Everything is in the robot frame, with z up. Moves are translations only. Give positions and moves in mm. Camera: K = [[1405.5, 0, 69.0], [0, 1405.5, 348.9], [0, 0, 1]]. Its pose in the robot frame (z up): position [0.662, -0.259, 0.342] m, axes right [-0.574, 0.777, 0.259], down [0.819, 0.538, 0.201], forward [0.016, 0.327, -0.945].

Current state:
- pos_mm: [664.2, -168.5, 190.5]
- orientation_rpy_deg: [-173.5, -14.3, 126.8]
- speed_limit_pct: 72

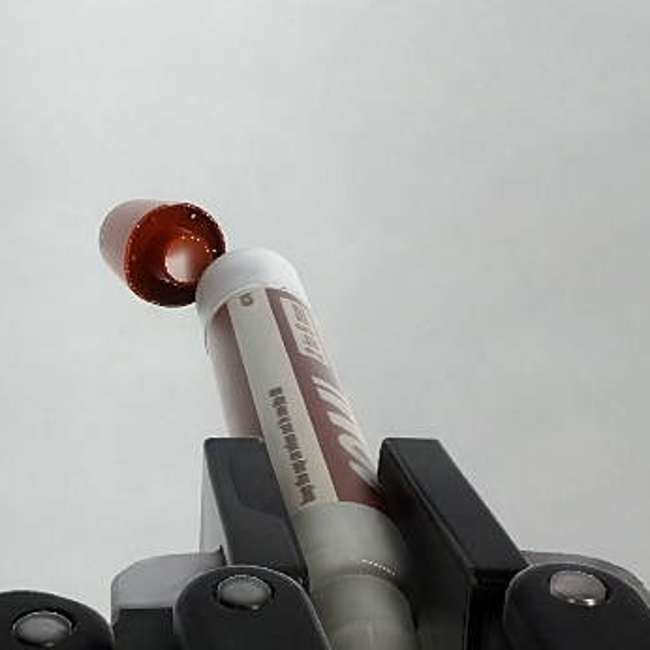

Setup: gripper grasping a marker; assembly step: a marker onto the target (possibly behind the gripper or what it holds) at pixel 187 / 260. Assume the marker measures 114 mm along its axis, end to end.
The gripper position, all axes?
[664.2, -168.5, 190.5]
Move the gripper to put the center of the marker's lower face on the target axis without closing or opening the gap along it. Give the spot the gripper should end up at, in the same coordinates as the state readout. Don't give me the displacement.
[665.2, -179.8, 190.5]
